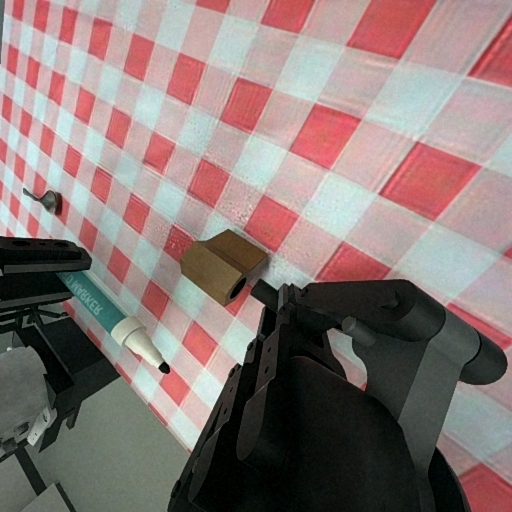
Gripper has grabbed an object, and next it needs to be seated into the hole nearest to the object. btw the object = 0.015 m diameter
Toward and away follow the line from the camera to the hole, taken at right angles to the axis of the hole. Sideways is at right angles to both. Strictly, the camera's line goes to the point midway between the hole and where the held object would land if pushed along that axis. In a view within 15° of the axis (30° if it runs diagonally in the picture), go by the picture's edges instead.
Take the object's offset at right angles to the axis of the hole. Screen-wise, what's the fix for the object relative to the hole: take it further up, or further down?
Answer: Take it further down on the screen.
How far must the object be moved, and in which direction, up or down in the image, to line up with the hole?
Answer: 8.7 mm down
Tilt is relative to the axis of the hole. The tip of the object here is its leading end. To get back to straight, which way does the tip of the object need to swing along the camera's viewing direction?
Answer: Away from the camera
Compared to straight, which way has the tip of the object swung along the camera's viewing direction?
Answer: Toward the camera
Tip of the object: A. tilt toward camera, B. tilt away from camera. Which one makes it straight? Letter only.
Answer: B
